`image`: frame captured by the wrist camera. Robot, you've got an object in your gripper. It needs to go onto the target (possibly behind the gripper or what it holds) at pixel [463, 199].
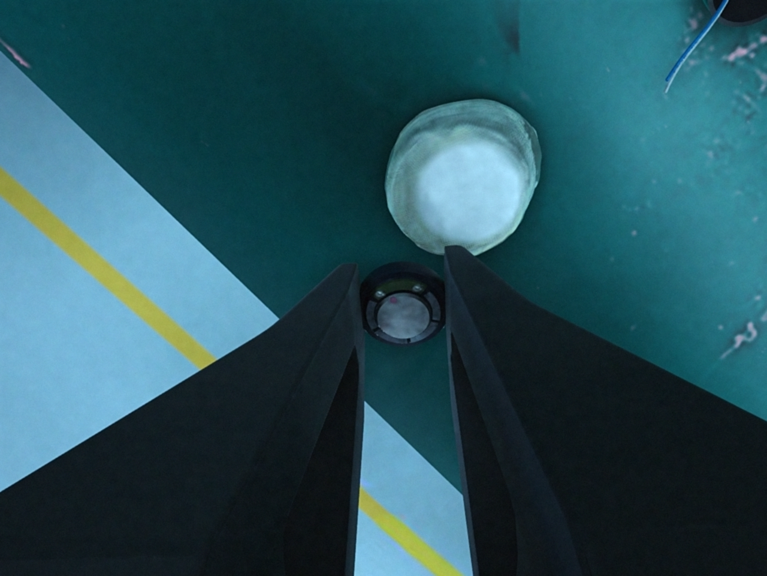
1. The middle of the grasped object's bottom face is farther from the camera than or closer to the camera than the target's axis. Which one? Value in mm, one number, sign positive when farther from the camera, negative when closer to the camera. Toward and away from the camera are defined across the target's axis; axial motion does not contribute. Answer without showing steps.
16.4

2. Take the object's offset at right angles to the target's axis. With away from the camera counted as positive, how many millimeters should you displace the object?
-16.4 mm

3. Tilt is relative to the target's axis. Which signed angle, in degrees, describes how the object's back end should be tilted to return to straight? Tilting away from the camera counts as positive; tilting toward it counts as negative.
-3°

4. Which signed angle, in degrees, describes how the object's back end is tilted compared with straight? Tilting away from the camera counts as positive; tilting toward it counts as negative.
+3°

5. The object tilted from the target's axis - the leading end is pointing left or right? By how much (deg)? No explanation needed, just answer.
0°
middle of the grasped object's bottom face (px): (403, 300)
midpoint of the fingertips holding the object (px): (402, 287)
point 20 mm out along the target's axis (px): (474, 256)
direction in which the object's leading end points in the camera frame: [0.02, -0.55, 0.83]
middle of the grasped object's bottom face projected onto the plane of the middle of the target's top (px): (403, 291)
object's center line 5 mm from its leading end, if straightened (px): (403, 316)
